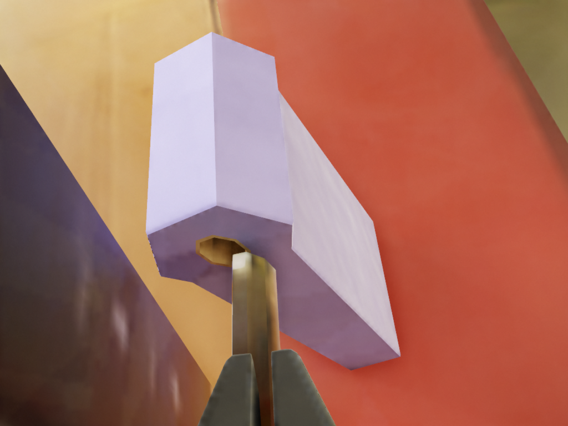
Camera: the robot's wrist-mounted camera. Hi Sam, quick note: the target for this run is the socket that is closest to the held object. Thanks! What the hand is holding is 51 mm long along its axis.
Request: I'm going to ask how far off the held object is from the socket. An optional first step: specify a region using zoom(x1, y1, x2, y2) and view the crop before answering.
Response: zoom(90, 196, 320, 426)
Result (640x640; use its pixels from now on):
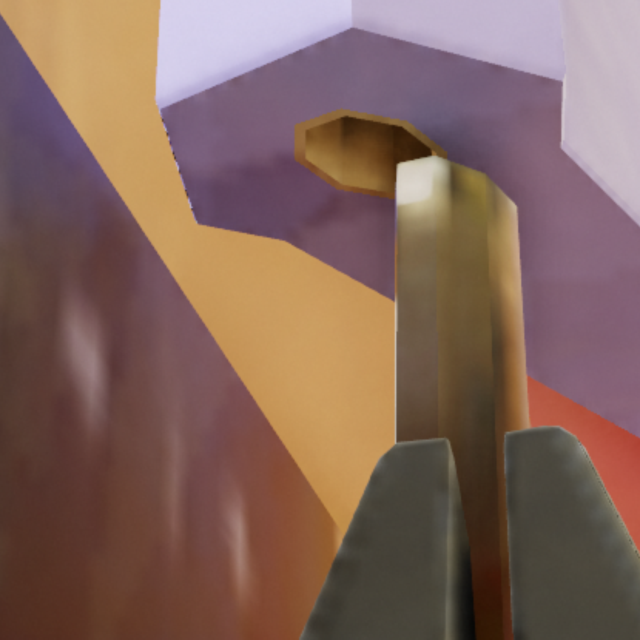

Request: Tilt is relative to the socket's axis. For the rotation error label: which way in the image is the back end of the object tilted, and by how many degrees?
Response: Left, 2°

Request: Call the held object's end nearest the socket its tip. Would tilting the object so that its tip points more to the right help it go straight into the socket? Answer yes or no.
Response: no
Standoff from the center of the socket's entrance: 3 mm
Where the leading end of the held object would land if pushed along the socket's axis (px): [453, 151]

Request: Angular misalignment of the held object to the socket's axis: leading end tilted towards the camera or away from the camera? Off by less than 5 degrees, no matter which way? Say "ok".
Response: Away
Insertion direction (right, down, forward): [-0.09, -0.81, 0.57]
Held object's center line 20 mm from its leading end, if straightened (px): [476, 502]
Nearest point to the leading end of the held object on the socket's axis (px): [372, 196]
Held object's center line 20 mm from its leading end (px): [463, 482]
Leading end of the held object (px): [455, 191]
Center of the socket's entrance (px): [371, 156]
